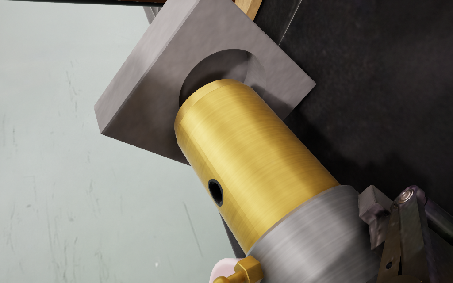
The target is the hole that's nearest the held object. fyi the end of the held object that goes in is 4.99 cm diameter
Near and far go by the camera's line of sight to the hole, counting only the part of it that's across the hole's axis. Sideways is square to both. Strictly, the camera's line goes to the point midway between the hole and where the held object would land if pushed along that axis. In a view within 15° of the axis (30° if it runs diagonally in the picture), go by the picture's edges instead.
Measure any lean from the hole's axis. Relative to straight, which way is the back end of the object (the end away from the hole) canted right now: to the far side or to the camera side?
Far side
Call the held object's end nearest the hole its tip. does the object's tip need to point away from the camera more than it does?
yes
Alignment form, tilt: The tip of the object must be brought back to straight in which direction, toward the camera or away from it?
The tip must be brought back 11° away from the camera.
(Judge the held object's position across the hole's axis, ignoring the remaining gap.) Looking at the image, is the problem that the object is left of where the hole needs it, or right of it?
It's left of it.
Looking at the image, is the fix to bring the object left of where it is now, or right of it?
The fix is to bring it right.
